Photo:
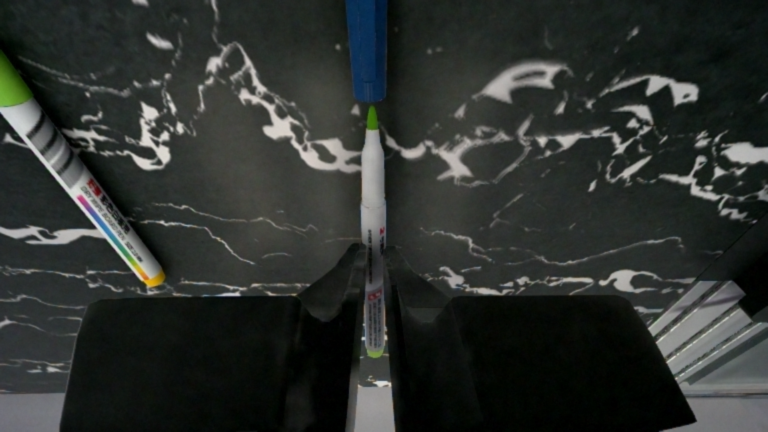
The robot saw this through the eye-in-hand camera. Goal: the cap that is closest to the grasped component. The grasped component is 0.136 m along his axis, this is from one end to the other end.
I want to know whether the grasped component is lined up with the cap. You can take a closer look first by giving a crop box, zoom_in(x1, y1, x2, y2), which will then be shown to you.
zoom_in(290, 70, 420, 200)
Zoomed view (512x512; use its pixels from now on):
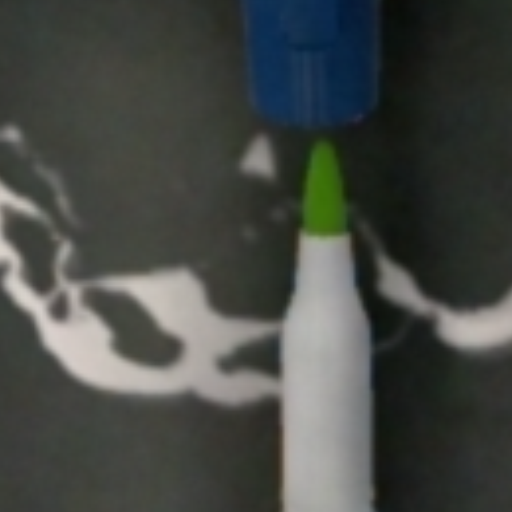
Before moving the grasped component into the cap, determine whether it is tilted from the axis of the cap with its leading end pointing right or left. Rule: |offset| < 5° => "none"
none
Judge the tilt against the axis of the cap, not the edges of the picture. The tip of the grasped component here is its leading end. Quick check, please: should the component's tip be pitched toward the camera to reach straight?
Yes
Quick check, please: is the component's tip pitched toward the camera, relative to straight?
No
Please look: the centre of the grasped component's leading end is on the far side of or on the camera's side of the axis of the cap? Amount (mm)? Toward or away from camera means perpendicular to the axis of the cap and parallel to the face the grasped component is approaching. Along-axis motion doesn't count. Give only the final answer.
camera's side, 6 mm
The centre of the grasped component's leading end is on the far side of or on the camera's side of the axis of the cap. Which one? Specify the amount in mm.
camera's side, 6 mm
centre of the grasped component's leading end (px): (323, 140)
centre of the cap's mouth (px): (314, 100)
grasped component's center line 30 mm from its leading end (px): (327, 458)
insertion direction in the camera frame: [-0.01, -0.73, -0.68]
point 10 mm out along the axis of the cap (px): (318, 208)
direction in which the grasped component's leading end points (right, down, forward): [0.01, -0.82, -0.58]
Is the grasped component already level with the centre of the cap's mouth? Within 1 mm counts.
yes
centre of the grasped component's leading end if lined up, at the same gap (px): (315, 108)
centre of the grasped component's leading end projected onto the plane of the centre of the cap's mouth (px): (323, 131)
